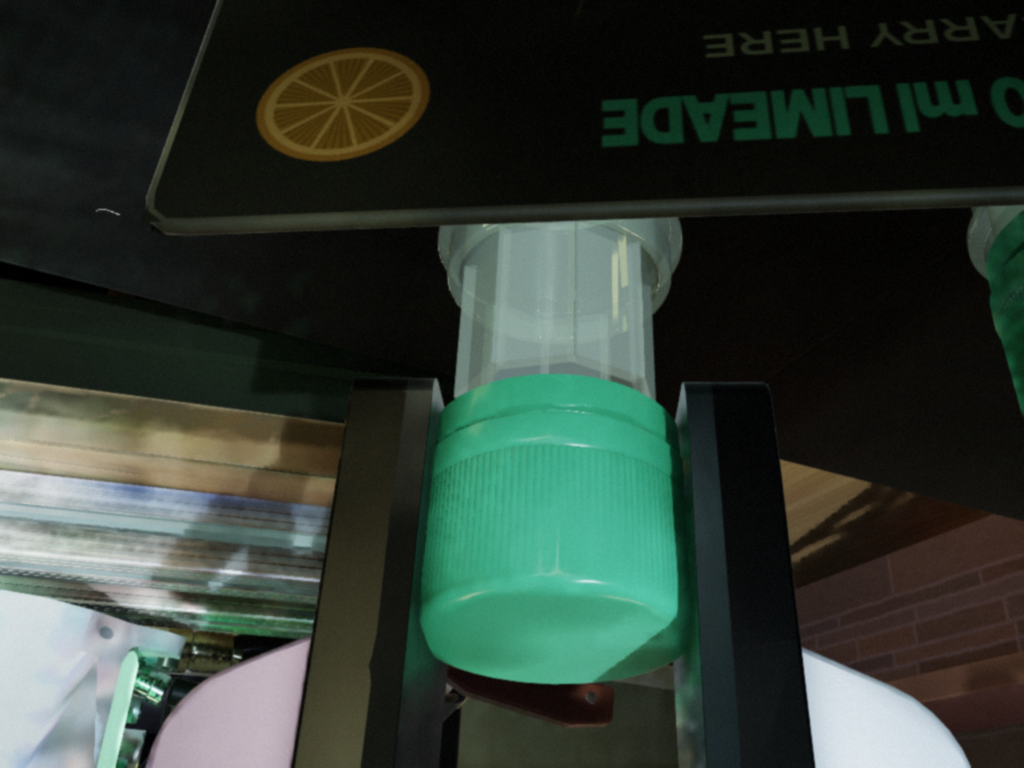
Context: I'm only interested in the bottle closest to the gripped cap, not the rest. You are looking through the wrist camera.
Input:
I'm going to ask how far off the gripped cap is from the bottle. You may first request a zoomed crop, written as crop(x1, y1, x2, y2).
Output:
crop(410, 270, 850, 710)
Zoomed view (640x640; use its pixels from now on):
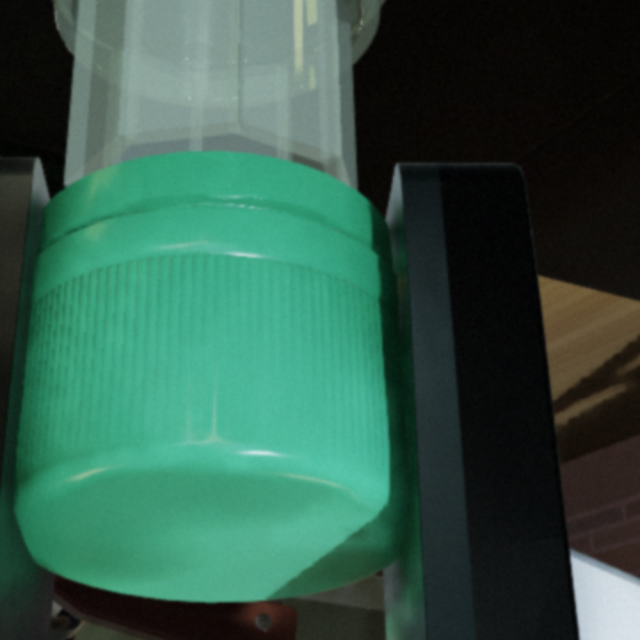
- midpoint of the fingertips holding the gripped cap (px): [213, 232]
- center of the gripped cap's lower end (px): [209, 256]

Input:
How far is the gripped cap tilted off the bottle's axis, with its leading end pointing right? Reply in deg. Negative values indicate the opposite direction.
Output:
-0.7
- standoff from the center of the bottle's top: 0.0040 m
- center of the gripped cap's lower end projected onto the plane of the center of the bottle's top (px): [210, 203]

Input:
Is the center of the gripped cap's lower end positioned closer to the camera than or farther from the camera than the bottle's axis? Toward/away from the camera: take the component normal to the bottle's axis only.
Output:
farther

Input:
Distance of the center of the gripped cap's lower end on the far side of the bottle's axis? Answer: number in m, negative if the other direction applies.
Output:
0.0007
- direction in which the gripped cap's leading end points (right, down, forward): [0.03, -0.81, 0.58]
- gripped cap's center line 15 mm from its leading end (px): [208, 467]

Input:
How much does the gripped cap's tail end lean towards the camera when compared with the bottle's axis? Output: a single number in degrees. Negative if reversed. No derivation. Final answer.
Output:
5.7

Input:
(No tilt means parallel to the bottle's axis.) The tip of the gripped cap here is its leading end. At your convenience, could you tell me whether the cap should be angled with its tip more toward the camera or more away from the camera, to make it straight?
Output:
Toward
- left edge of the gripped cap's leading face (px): [28, 254]
